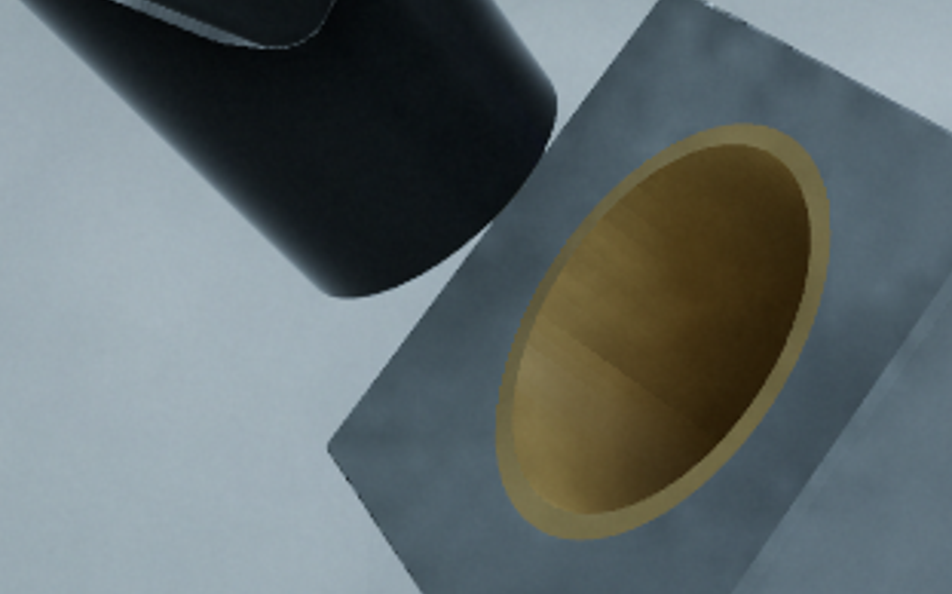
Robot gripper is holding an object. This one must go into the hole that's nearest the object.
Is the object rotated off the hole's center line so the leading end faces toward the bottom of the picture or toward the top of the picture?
down

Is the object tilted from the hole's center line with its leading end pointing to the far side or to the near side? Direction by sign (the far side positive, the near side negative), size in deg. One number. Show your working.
If it were straight, the object would be seen about 61° from end-on
It's seen about 64° from end-on
Its rear end leans 64 - 61 = 3° to the far side, so its leading end points to the near side
=> -3

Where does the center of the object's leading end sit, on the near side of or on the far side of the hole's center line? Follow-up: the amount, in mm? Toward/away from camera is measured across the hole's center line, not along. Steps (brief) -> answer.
Leading end at x=437, y=183, hole at x=656, y=319
Gap along the axis ≈ 14.1 mm
Pushed straight in, it lands at x=608, y=308
Its miss has a component of 45.7 px to the far side
Scale that way ≈ 10.25 px/mm
Offset = 45.7 / 10.25 = 4.5 mm
=> 4.5 mm to the far side
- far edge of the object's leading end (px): x=384, y=145
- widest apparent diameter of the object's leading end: 315 px
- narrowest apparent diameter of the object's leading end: 133 px
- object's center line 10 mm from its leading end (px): x=326, y=55
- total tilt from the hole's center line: 12 degrees
